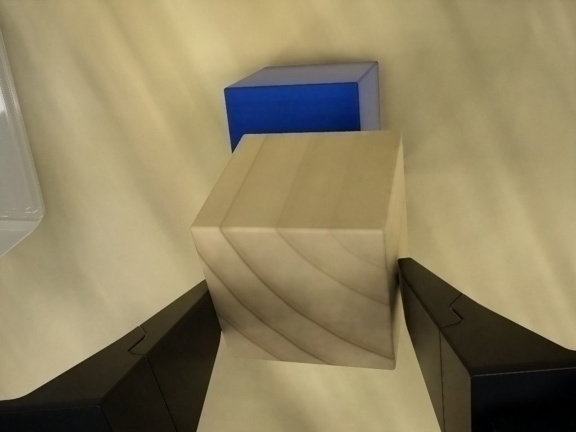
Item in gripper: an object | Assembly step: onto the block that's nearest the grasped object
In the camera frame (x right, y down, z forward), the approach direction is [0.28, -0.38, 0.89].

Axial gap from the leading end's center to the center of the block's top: 25.4 mm

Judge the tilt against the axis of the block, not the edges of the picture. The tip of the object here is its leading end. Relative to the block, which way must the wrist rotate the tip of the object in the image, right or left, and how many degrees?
Right, 2 degrees

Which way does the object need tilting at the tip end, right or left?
Right
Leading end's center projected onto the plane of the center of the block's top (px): [343, 174]
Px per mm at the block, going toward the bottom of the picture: 2.5
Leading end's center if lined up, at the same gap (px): [274, 174]
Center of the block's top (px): [294, 153]
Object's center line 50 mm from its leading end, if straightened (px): [288, 263]

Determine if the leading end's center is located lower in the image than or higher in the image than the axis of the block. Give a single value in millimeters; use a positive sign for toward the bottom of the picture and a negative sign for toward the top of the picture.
6.5
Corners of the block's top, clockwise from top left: [221, 87], [358, 81], [365, 218], [238, 215]

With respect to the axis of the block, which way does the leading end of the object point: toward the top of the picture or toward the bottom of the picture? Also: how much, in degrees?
Up, 14 degrees

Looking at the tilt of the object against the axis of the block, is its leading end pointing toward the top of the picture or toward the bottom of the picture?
Up
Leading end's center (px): [329, 197]
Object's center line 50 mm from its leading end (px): [296, 301]
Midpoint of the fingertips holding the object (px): [313, 276]
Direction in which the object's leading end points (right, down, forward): [0.23, -0.60, 0.77]
